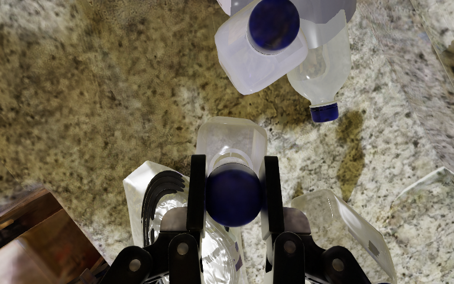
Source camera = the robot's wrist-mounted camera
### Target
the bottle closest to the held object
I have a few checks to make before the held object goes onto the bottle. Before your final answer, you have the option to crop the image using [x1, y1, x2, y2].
[190, 130, 290, 230]
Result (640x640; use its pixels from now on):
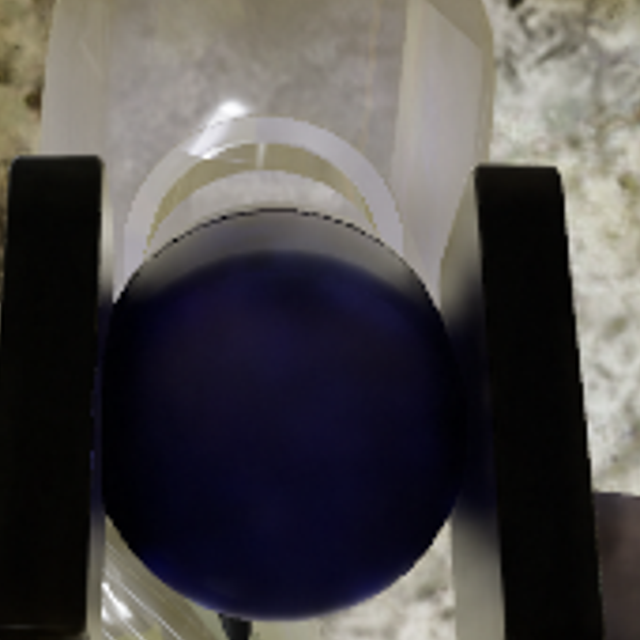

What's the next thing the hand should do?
It's lined up and straight, so slide it straight on.

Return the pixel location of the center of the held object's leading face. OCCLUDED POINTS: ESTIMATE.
(273, 370)

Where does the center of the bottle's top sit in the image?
(265, 298)

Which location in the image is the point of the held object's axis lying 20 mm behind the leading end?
(280, 464)

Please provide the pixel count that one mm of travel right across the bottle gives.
9.9

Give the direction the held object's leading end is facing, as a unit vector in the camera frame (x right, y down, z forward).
[0.00, -0.17, 0.99]

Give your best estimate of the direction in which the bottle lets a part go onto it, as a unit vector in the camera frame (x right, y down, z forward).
[0.00, -0.16, 0.99]

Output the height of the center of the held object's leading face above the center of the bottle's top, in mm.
20.6 mm

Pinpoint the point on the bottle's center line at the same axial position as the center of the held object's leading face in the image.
(270, 367)

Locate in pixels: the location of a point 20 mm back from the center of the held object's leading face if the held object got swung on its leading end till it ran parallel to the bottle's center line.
(279, 460)
